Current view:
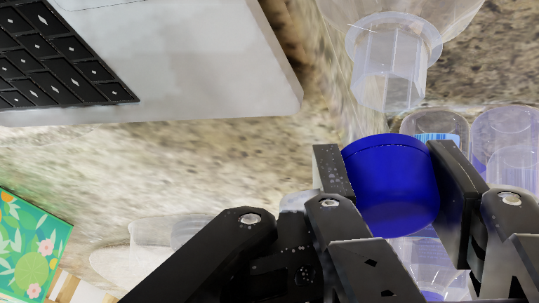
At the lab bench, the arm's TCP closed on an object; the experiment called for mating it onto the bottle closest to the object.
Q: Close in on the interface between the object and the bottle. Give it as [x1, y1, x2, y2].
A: [260, 0, 500, 240]
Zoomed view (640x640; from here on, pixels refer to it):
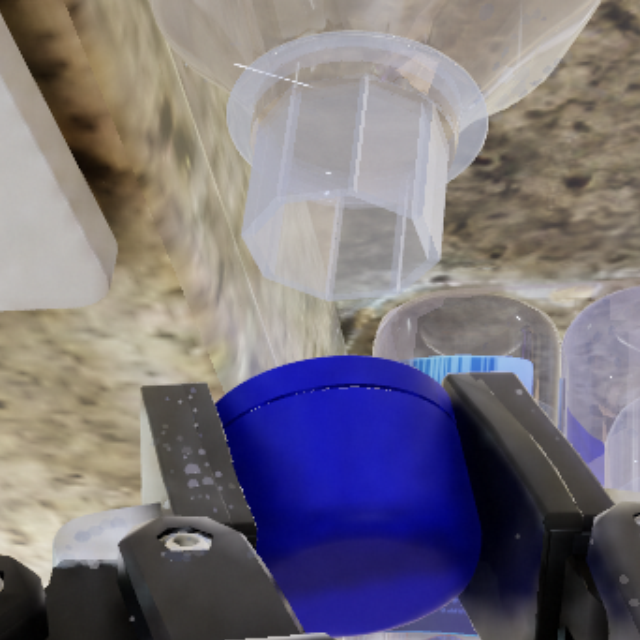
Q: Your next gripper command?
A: Swing the object's tail end 13 degrees left and 6 degrees away from the camera, pivoting on its leading end. Move the object 1.9 mm towards the camera. Then slide it straight on.
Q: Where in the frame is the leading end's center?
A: (323, 430)
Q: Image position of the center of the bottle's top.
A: (339, 247)
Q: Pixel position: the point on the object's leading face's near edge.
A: (328, 354)
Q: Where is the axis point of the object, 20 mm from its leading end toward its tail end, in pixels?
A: (349, 584)
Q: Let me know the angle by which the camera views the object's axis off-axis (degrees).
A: 57 degrees
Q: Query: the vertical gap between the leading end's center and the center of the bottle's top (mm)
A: 24.4 mm
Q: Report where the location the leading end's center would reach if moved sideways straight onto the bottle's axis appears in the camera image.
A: (319, 422)
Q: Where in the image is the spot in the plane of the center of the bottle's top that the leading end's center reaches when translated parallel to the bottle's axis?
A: (343, 257)
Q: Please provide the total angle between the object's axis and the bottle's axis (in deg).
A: 15 degrees
